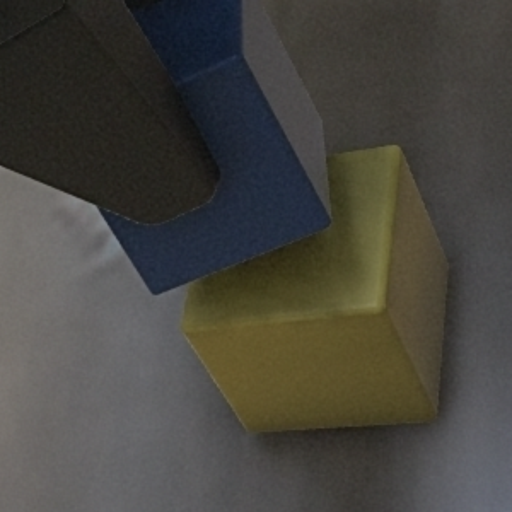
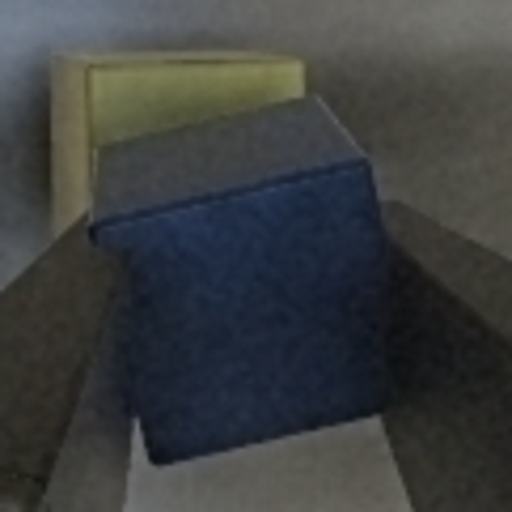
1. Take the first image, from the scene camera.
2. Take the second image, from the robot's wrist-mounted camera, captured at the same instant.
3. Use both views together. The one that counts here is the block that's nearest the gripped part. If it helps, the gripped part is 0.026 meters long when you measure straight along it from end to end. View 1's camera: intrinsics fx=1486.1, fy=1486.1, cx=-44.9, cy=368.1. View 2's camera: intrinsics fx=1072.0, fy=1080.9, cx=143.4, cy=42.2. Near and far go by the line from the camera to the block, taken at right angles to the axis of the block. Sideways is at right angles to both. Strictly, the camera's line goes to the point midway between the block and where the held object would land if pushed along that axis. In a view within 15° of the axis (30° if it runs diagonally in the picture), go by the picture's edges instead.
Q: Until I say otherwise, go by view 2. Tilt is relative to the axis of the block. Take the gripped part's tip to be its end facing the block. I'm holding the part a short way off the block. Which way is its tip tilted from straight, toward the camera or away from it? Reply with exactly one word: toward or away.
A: away

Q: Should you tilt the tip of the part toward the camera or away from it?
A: toward

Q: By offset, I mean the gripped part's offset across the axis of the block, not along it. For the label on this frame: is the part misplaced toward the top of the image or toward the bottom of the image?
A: Bottom

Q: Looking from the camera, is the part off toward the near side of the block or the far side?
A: Far side

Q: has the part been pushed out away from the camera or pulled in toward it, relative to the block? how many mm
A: pushed out away from the camera, 2.8 mm

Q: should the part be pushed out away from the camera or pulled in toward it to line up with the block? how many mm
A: pulled in toward the camera, 2.8 mm

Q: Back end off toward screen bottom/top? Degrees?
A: Toward screen bottom, 14°

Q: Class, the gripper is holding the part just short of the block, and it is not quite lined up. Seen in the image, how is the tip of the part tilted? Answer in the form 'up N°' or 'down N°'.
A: up 14°

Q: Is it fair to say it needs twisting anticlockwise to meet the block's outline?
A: No
